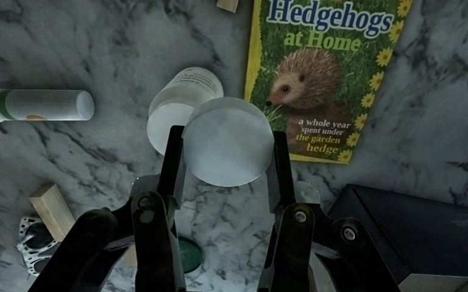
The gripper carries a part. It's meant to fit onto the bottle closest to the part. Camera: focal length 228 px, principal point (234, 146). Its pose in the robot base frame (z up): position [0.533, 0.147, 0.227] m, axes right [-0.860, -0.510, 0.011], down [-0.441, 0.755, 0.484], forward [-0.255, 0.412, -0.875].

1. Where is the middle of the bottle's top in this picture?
(179, 133)
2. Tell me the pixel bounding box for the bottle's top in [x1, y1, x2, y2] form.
[146, 102, 211, 160]
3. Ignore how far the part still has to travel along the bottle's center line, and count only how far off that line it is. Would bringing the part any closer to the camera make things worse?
Yes
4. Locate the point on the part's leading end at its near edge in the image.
(240, 98)
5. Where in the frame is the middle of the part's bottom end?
(227, 138)
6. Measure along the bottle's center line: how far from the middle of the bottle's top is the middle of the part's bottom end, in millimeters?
21.9 mm
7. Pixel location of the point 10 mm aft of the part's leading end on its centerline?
(227, 148)
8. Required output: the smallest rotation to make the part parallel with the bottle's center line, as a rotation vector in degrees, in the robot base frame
[2, 2, 0]
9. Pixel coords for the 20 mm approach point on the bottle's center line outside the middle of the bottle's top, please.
(172, 149)
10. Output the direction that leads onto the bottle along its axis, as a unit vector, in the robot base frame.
[0.00, 0.00, -1.00]
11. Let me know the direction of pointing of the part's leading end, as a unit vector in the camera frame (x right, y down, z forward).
[-0.01, -0.52, 0.85]
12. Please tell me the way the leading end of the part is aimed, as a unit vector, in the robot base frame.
[0.03, -0.04, -1.00]
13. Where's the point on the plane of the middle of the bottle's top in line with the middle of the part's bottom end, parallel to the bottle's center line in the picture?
(228, 122)
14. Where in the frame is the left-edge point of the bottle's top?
(146, 125)
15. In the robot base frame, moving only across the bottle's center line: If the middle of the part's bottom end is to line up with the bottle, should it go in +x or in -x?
+x
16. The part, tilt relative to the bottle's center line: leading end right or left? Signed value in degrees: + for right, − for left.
-1
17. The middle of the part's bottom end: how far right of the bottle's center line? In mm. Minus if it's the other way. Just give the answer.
28.0
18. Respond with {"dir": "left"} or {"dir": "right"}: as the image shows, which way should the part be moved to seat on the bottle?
{"dir": "left"}
